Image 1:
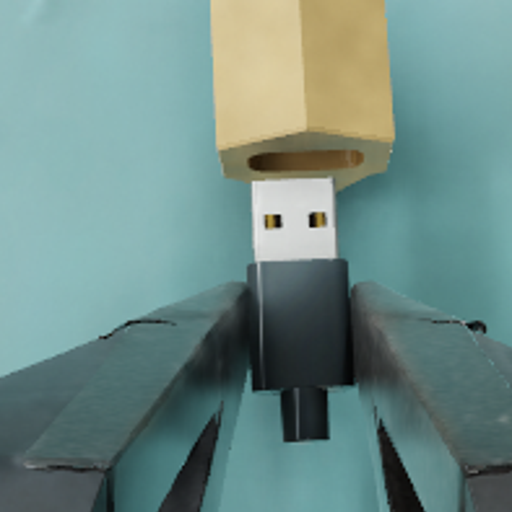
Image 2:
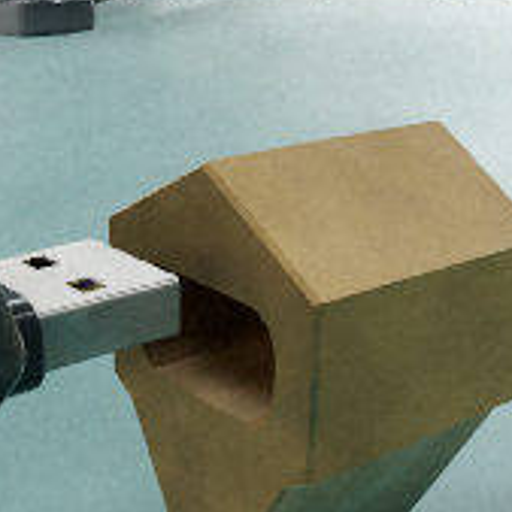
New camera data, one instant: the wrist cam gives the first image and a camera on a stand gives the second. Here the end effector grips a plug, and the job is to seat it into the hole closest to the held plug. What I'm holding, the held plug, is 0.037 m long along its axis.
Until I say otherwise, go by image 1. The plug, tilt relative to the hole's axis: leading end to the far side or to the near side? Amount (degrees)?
1.0 deg to the far side
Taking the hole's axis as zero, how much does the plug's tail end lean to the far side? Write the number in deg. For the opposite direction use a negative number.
-1.0
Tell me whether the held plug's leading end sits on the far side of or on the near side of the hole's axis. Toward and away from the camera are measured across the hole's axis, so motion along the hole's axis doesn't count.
near side
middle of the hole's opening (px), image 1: [306, 161]
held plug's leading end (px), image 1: [293, 184]
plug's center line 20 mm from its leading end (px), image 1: [300, 321]
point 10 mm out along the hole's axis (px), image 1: [309, 226]
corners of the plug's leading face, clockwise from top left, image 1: [250, 181], [335, 177], [334, 187], [251, 190]
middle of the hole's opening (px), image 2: [201, 342]
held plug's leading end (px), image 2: [131, 284]
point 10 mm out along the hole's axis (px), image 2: [94, 376]
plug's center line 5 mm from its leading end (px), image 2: [75, 299]
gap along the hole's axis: 5.0 mm
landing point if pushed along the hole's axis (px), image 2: [184, 269]
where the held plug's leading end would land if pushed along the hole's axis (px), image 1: [291, 150]
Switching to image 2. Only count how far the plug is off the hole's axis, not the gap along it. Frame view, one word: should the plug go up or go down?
down
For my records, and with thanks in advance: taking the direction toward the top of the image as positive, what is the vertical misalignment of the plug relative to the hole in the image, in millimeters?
+5.8 mm
